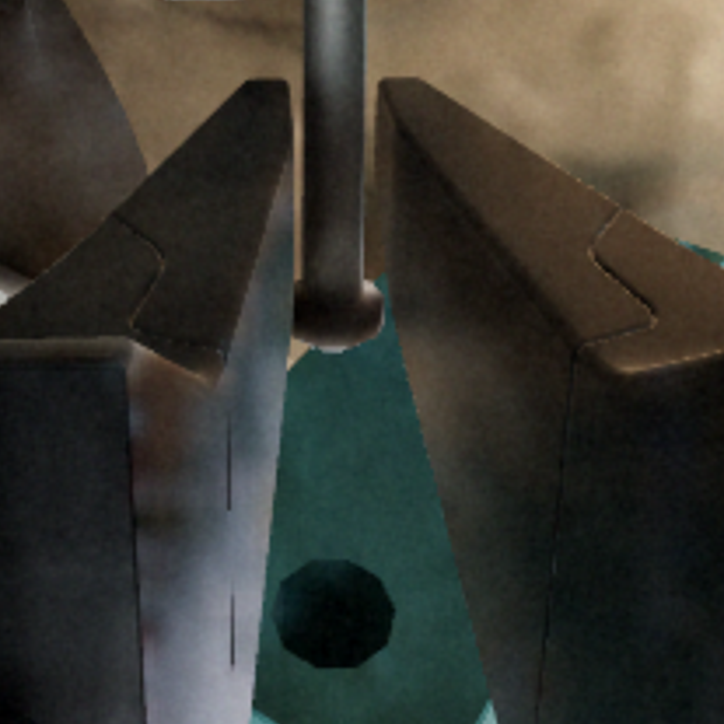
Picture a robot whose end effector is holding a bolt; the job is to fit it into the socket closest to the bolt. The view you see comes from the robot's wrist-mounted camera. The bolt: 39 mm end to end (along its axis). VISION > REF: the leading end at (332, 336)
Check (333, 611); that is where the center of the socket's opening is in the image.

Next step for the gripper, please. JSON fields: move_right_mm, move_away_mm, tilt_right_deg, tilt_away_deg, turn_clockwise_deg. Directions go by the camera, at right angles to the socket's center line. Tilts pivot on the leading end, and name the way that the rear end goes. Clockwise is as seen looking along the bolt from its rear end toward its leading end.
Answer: {"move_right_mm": 0.3, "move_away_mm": -3.8, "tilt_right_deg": 0, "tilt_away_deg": -12, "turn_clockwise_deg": 0}
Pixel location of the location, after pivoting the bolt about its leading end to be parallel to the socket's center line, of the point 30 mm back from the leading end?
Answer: (333, 61)
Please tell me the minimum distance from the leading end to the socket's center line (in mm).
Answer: 3.8 mm
